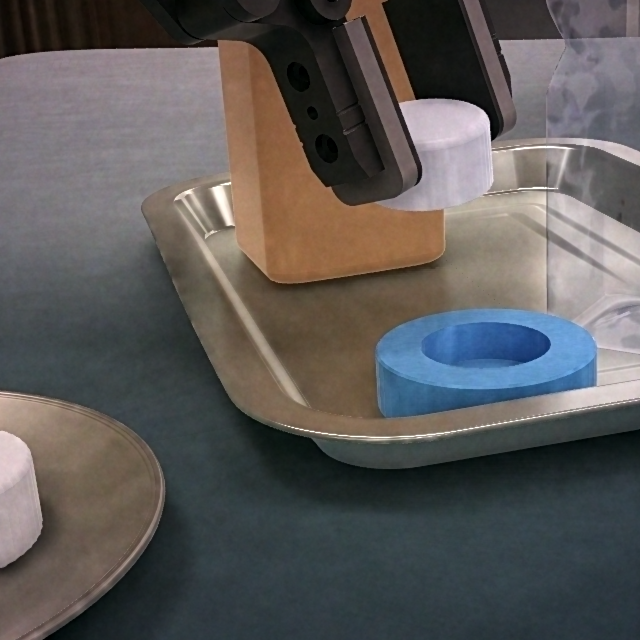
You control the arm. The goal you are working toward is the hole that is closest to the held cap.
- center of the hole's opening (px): (484, 344)
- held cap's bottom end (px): (428, 184)
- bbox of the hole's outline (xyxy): [419, 322, 550, 368]
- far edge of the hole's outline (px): (483, 322)
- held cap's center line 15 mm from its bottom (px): (424, 122)
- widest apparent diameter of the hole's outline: 131 px
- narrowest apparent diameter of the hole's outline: 46 px
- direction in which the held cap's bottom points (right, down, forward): [0.11, 0.87, 0.48]
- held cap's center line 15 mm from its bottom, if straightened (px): (426, 119)
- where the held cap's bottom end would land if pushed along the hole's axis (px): (434, 339)

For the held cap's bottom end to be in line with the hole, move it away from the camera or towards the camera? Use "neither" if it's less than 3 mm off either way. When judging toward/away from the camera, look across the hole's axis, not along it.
towards

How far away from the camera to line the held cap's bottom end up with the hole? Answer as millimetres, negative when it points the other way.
-4.2

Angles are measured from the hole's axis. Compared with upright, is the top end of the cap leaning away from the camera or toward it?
toward

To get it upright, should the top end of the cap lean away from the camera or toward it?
away

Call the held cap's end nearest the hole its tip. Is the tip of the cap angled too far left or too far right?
Too far right

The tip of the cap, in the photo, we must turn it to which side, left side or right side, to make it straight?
left
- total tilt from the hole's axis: 10 degrees
